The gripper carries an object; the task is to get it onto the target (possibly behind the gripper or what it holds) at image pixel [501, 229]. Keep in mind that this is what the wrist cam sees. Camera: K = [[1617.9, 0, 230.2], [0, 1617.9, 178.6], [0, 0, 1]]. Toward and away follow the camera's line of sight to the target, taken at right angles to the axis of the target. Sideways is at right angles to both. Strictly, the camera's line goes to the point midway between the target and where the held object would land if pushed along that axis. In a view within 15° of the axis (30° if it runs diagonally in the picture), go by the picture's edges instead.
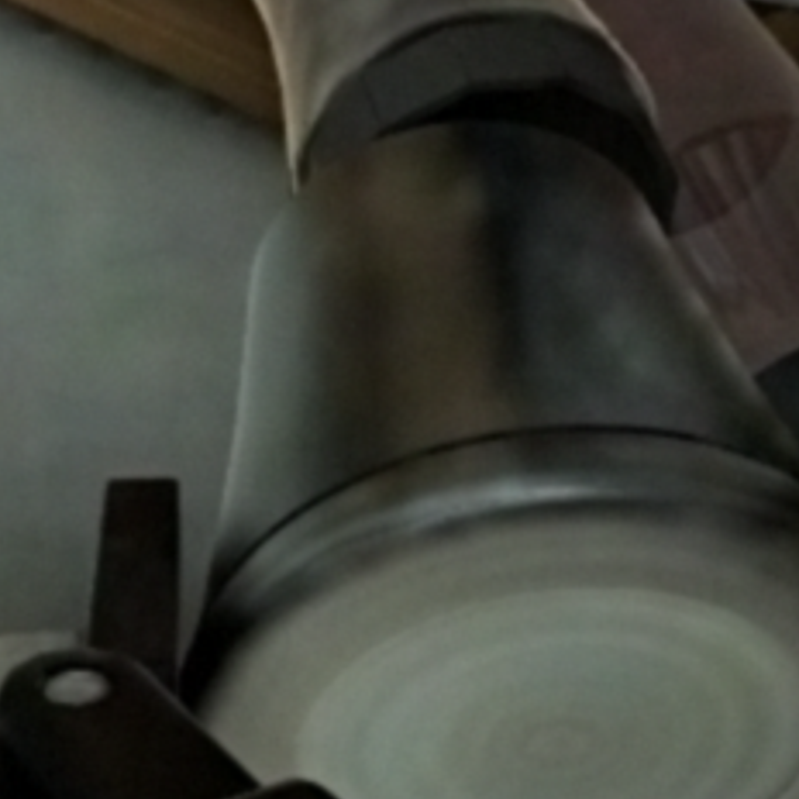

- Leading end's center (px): [454, 287]
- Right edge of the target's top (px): [675, 163]
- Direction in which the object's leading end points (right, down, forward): [-0.03, -0.60, 0.80]
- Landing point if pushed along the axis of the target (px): [439, 243]

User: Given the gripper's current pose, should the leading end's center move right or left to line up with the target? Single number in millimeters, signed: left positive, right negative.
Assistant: -7.5

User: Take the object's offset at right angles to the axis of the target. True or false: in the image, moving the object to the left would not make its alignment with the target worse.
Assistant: False

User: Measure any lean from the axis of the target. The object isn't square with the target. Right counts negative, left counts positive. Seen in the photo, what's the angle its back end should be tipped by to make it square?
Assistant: -5°
